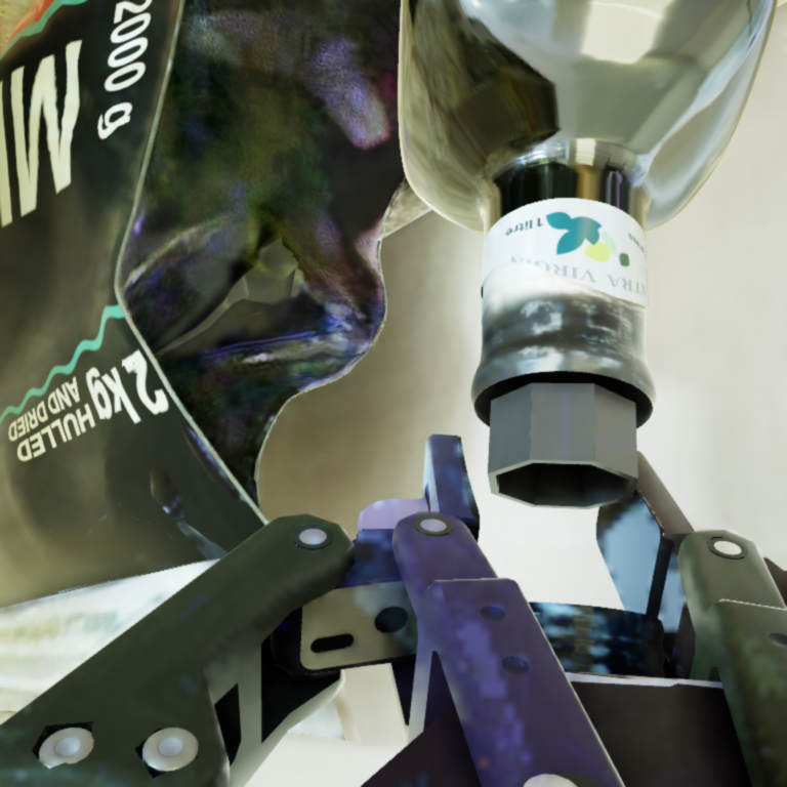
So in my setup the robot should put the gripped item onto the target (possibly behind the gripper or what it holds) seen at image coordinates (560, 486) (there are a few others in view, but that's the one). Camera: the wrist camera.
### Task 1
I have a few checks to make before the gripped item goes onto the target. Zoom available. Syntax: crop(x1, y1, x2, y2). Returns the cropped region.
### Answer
crop(420, 390, 730, 700)
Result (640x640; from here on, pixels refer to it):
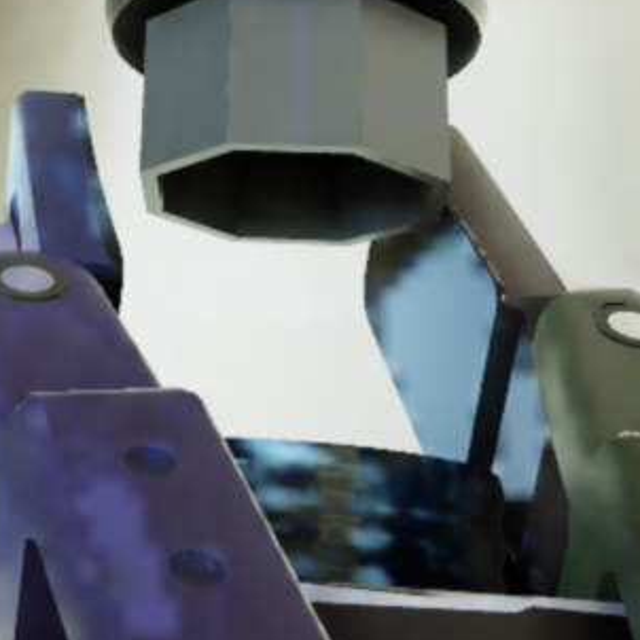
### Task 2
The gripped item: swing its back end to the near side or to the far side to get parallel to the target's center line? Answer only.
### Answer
Near side
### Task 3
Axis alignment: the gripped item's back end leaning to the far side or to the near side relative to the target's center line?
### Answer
Far side
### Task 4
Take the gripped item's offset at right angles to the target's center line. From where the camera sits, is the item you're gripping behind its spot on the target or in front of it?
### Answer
Behind
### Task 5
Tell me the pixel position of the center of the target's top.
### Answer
x=290, y=198
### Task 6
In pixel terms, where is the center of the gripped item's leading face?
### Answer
x=290, y=467
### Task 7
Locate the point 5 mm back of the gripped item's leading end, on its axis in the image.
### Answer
x=289, y=533
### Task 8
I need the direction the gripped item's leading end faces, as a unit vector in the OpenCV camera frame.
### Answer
[0.09, -0.93, 0.36]
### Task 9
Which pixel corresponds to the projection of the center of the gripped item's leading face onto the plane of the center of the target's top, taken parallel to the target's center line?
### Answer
x=292, y=202
